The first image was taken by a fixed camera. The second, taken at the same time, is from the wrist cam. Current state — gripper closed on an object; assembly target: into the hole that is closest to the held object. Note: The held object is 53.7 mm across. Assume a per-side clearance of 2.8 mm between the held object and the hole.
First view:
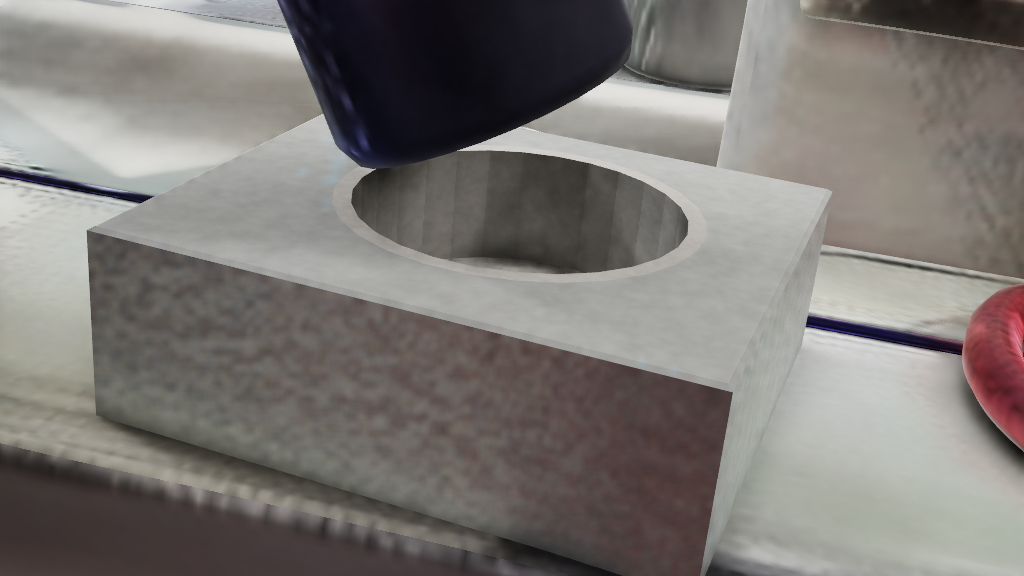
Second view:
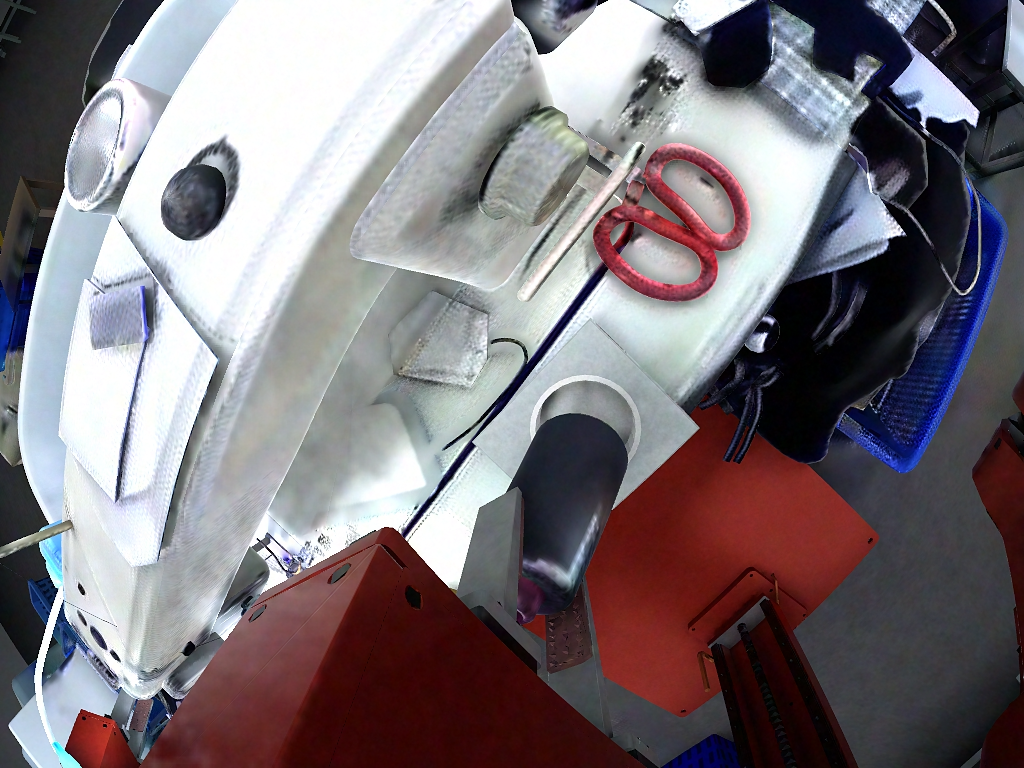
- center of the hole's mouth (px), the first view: (520, 205)
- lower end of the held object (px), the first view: (491, 103)
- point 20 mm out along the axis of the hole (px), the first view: (530, 95)
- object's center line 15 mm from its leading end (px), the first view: (458, 20)
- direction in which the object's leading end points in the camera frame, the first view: [0.37, 0.87, 0.33]
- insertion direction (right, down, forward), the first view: [-0.09, 0.91, 0.41]
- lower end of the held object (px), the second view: (581, 449)
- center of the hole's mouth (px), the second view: (585, 430)
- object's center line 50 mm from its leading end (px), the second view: (553, 514)
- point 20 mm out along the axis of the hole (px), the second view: (584, 439)
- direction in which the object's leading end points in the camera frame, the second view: [0.38, -0.52, 0.77]
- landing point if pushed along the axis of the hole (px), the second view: (582, 440)
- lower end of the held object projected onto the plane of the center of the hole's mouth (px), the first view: (483, 204)
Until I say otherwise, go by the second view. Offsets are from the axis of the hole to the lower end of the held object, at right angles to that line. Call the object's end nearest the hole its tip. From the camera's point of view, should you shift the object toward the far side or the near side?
The near side
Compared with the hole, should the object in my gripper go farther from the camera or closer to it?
It should go closer to the camera.
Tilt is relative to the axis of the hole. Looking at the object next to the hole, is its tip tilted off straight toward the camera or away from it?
Its tip is tilted off toward the camera.
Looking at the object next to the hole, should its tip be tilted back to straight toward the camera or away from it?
Its tip should be tilted back away from the camera.
